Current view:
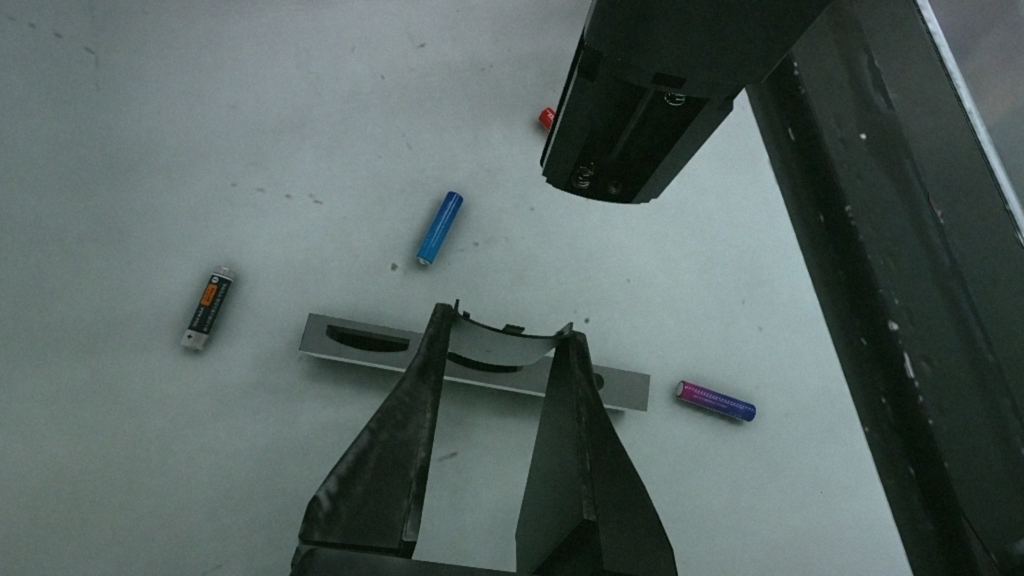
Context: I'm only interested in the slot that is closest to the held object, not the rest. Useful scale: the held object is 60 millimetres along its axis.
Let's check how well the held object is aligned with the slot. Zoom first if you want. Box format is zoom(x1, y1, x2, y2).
zoom(440, 290, 570, 420)
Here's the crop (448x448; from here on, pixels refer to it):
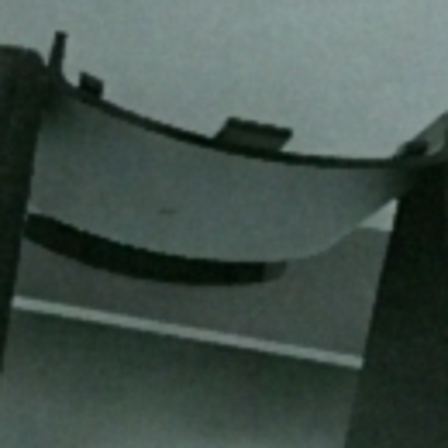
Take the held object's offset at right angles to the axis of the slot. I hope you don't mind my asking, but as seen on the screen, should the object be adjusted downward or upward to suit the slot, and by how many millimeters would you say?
Downward, 1 mm
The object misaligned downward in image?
No
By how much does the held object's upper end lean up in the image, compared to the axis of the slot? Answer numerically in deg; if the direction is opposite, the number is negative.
5
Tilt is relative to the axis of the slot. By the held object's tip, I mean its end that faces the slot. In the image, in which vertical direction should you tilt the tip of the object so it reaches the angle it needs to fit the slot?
Up
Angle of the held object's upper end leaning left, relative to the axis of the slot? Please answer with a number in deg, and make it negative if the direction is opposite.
-3
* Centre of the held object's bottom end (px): (171, 221)
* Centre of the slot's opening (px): (149, 248)
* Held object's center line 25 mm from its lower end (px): (202, 181)
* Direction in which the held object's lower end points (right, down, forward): [-0.18, 0.30, 0.94]
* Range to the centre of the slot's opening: 23.7 cm
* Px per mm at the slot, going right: 7.1
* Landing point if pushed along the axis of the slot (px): (154, 242)
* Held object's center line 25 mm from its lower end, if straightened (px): (189, 199)
